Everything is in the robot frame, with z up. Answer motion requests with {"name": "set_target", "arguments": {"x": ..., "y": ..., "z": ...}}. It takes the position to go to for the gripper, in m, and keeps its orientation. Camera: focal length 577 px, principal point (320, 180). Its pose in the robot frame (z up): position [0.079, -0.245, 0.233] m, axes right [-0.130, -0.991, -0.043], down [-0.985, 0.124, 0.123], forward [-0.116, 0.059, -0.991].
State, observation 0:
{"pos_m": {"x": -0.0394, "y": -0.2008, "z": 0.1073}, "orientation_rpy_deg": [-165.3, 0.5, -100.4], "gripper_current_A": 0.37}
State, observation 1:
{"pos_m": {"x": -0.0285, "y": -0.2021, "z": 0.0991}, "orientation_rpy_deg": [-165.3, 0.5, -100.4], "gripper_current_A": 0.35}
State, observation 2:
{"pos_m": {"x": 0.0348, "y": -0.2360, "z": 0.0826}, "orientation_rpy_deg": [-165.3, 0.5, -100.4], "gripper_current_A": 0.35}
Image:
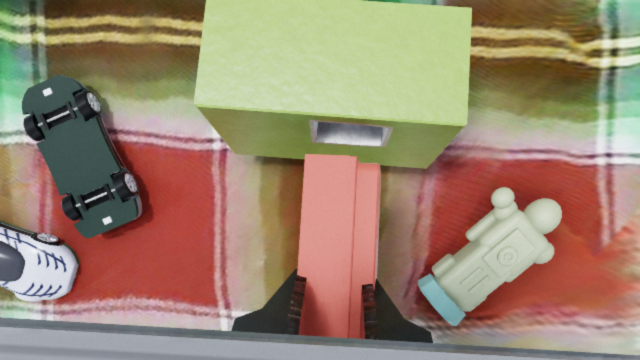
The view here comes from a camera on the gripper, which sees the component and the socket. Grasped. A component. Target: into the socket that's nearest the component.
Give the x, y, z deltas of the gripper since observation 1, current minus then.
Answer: {"x": 0.0633, "y": -0.0339, "z": -0.0165}
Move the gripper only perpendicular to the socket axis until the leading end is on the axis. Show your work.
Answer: Now at {"x": 0.0348, "y": -0.2360, "z": 0.0826}
Move by {"x": -0.0029, "y": -0.0001, "z": -0.0096}
x: 0.0348 - 0.0029 = 0.0319
y: -0.2360 - 0.0001 = -0.2361
z: 0.0826 - 0.0096 = 0.0730
So: {"name": "set_target", "arguments": {"x": 0.0319, "y": -0.2361, "z": 0.0730}}
